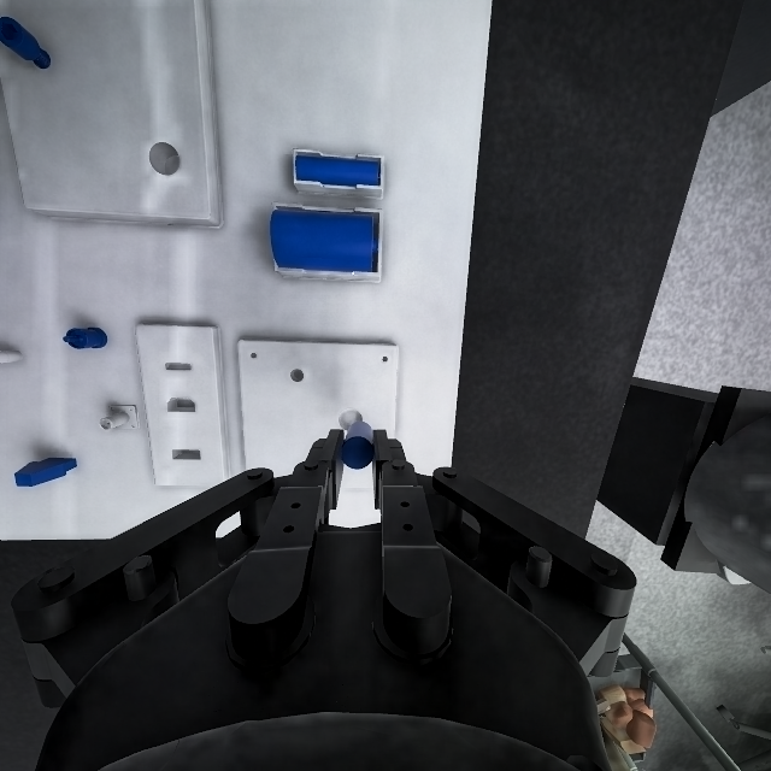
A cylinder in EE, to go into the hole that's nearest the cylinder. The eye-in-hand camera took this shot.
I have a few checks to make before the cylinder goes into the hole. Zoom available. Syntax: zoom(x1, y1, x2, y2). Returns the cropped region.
zoom(280, 380, 410, 510)
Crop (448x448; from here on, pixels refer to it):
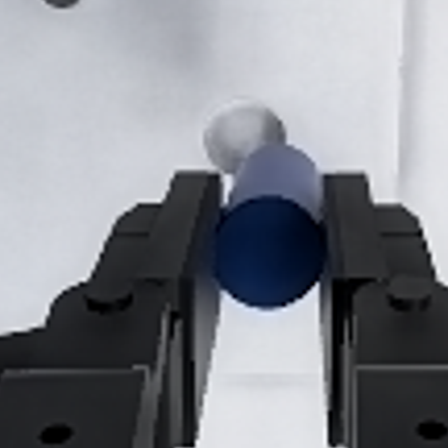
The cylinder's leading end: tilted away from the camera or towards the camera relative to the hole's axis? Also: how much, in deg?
away, 9.8 degrees
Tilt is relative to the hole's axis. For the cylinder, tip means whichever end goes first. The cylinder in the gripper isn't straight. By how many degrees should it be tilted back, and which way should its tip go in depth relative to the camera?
9.8°, tip toward the camera
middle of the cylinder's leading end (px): (278, 186)
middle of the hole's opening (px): (244, 139)
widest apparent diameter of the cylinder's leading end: 86 px
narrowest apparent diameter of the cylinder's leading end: 85 px
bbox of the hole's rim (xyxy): [203, 100, 285, 178]
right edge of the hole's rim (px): (285, 143)
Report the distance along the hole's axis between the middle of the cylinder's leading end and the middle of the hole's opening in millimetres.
Hard to tell at this size: roughly 24 to 47 mm. A closer look would help.
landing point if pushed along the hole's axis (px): (280, 139)
